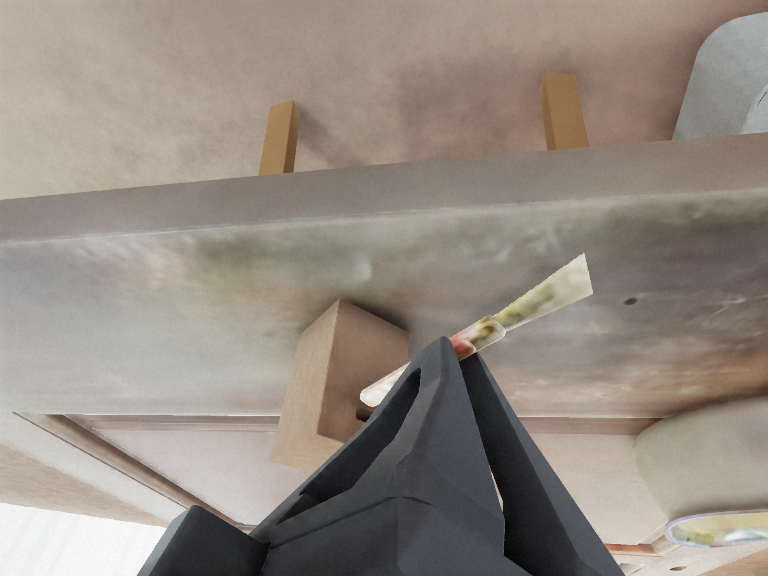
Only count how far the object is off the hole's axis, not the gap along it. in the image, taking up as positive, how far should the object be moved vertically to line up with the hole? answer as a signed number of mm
-5.8 mm
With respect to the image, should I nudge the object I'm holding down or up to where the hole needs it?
down
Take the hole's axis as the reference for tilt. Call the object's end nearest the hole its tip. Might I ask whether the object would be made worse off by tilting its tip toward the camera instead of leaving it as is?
No
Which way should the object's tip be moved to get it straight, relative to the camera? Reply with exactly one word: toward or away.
toward
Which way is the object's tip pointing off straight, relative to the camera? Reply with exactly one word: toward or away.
away
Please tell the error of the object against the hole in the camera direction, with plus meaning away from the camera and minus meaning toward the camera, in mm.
-2.8 mm
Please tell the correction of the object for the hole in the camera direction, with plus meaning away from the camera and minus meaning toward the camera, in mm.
+2.8 mm
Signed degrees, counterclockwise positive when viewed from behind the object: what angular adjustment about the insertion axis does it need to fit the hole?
+17
